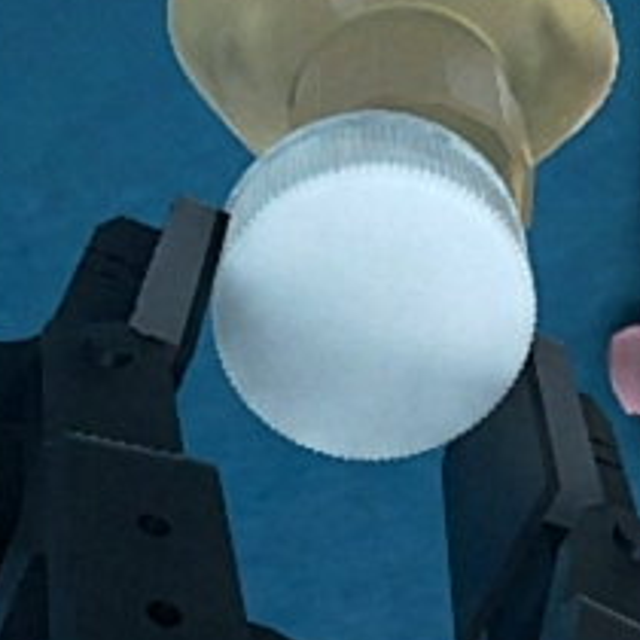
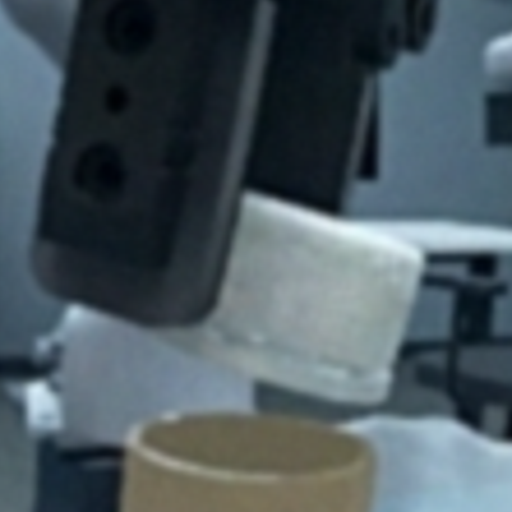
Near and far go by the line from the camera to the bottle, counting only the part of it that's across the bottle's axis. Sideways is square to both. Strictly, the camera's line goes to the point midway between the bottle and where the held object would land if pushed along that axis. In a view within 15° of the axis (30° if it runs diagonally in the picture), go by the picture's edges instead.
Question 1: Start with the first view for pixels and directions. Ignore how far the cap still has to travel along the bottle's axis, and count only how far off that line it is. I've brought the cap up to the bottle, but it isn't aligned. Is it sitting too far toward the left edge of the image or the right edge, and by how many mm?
The left edge, 5.4 mm
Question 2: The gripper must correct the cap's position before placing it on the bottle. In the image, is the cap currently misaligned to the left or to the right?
To the left
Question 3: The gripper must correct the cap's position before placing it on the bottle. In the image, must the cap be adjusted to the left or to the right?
To the right
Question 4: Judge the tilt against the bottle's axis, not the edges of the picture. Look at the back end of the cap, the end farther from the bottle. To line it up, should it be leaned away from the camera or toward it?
Away
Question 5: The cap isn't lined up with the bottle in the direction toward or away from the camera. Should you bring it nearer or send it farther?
Nearer
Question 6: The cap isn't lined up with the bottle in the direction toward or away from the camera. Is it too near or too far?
Too far
